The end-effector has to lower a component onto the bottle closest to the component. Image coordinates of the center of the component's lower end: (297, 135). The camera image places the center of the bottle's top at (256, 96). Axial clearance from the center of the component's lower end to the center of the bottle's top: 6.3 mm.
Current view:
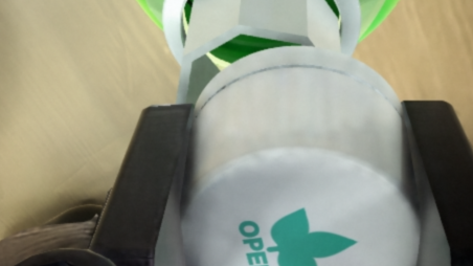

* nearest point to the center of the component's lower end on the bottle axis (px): (255, 124)
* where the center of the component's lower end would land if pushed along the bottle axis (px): (297, 106)
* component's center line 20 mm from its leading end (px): (297, 242)
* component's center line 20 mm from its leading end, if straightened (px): (297, 245)
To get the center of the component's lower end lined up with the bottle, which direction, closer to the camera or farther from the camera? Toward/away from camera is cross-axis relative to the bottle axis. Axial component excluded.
closer
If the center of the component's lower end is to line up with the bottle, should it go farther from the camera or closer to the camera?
closer
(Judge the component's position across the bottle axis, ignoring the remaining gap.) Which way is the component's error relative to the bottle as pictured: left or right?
Right
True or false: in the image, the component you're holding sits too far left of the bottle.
False
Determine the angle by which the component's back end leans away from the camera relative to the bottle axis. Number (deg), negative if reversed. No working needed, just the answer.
-1
